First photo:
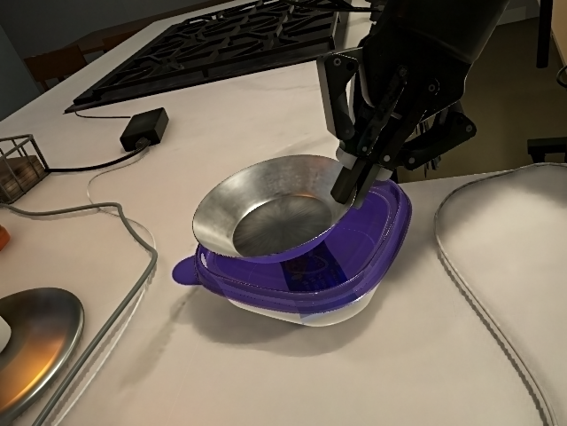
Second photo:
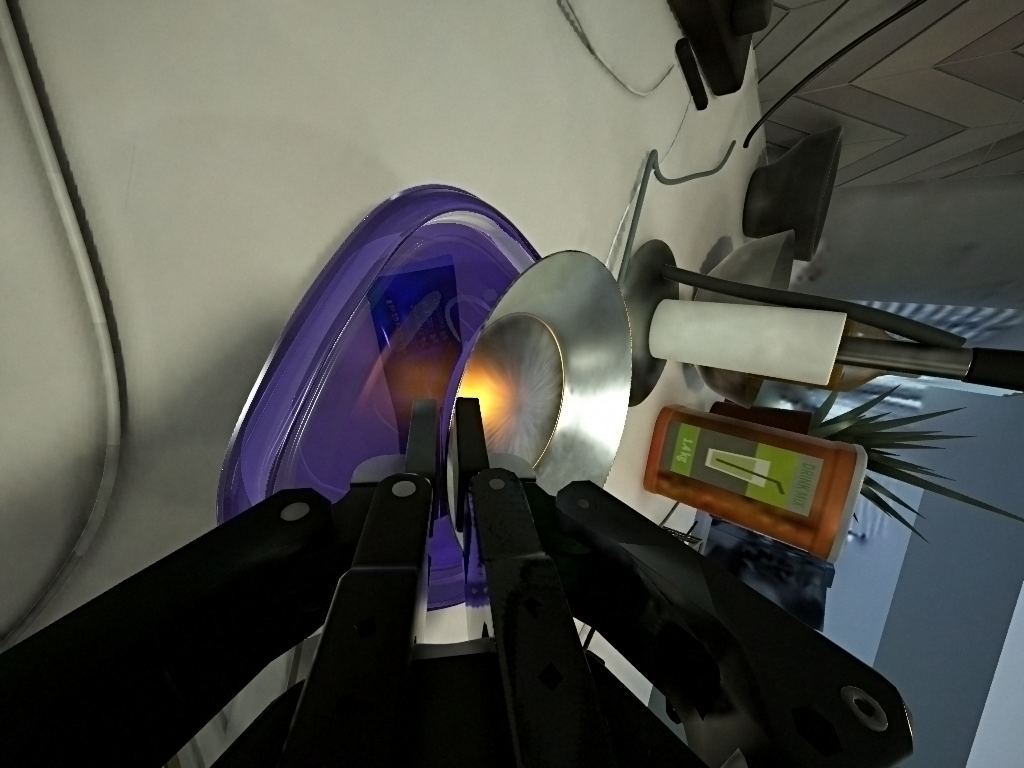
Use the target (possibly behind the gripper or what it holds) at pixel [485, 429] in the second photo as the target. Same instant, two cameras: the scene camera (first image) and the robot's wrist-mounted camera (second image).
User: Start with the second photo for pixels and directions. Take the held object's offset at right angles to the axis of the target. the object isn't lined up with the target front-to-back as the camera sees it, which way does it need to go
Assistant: forward, toward the camera

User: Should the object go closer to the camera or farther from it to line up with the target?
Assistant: Closer

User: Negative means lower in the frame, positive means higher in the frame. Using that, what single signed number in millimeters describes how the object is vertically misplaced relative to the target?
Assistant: +14.4 mm

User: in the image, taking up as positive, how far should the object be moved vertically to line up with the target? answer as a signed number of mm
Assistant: -14.4 mm

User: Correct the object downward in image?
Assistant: Yes
